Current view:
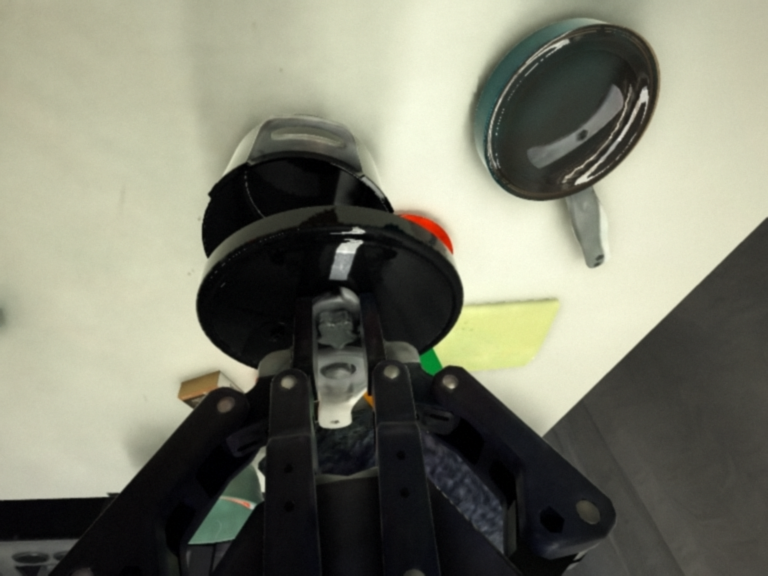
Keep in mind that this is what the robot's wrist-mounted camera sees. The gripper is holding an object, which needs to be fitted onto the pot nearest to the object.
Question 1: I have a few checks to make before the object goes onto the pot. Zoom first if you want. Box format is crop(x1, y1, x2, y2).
crop(90, 20, 510, 440)
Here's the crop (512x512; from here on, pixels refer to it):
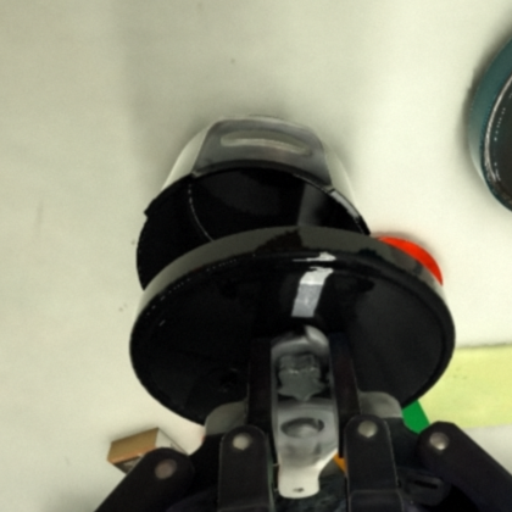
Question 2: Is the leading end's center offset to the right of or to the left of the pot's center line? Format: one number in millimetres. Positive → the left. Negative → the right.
-18
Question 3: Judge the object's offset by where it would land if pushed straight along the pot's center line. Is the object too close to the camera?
Yes.
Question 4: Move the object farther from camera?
Yes
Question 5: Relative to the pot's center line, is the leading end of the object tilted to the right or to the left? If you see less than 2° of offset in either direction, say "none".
none
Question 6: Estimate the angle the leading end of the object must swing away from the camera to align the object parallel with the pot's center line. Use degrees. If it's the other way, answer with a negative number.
9
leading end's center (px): [299, 344]
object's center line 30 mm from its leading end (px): [302, 410]
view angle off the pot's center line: 37°
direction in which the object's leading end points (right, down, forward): [-0.11, -0.78, 0.62]
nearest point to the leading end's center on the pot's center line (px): [255, 358]
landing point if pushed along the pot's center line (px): [295, 266]
